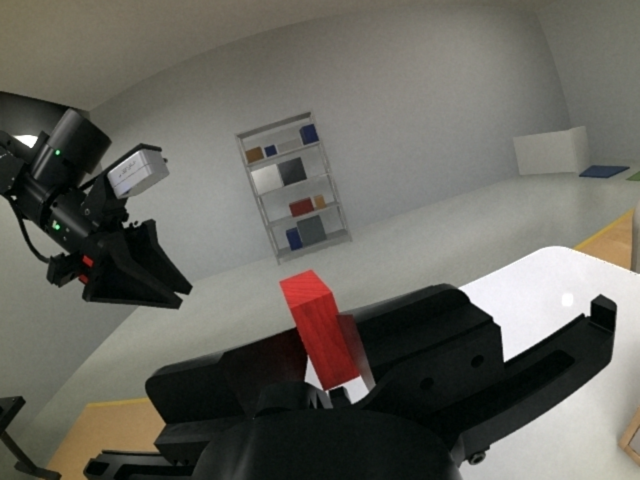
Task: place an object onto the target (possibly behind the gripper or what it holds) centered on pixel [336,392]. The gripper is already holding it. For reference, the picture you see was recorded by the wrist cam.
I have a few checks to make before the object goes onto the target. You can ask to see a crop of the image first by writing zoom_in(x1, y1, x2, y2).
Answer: zoom_in(270, 300, 400, 430)
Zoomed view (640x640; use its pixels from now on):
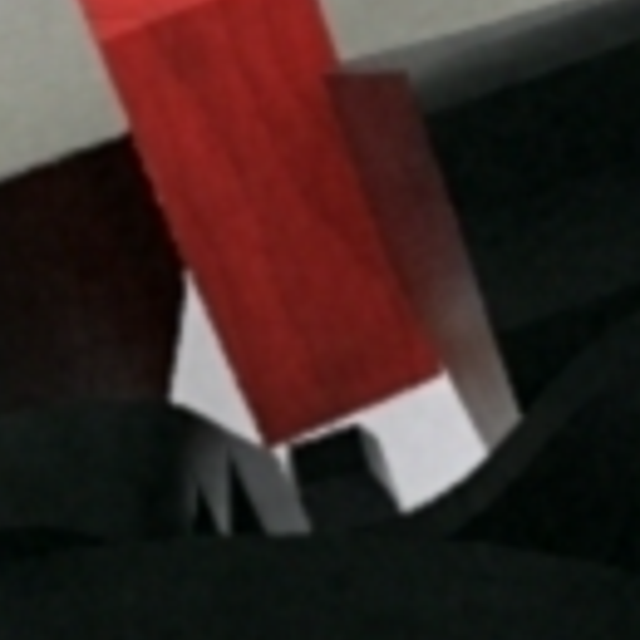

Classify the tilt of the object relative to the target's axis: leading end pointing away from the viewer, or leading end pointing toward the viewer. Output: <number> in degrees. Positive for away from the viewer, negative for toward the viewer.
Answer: -1.6

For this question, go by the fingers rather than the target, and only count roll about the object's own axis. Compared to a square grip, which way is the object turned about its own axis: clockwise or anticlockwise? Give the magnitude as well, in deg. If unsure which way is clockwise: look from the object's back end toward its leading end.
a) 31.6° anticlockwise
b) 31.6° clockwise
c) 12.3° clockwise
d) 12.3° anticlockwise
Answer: d

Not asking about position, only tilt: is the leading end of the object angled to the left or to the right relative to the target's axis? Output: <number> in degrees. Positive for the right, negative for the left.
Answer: 0.1

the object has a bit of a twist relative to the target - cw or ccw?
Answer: ccw
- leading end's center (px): (300, 314)
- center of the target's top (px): (328, 454)
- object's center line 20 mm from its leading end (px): (245, 168)
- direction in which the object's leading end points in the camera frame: [0.30, 0.93, 0.21]
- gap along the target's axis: 21.6 mm
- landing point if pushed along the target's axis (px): (351, 446)
